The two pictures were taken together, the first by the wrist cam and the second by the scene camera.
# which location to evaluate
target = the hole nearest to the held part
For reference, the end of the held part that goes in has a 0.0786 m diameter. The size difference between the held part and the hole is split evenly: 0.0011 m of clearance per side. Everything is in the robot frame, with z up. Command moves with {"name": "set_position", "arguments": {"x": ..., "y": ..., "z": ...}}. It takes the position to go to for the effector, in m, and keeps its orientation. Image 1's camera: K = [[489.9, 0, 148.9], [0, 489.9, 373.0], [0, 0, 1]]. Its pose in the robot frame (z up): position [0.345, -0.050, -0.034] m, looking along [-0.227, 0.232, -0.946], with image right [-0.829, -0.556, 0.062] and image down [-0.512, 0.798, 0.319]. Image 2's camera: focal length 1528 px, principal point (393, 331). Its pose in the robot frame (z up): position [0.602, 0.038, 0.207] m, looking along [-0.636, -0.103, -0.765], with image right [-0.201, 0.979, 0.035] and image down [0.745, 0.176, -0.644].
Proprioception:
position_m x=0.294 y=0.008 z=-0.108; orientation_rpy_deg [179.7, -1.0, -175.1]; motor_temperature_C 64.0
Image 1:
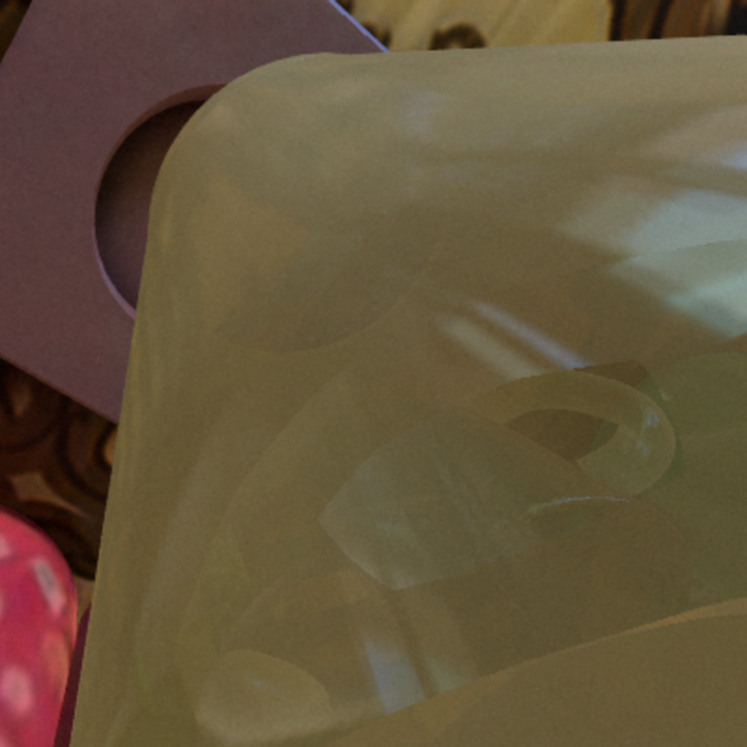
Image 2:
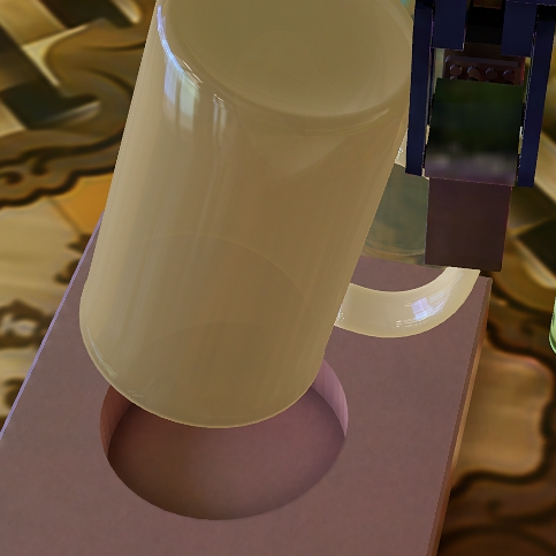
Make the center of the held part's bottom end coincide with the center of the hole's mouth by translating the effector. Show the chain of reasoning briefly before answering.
Now at x=0.294 y=0.008 z=-0.108
Move by x=0.012 y=0.009 z=-0.029
x: 0.294 + 0.012 = 0.306
y: 0.008 + 0.009 = 0.017
z: -0.108 - 0.029 = -0.137
=> {"name": "set_position", "arguments": {"x": 0.306, "y": 0.017, "z": -0.137}}

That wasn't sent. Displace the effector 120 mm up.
{"name": "set_position", "arguments": {"x": 0.294, "y": 0.008, "z": 0.012}}
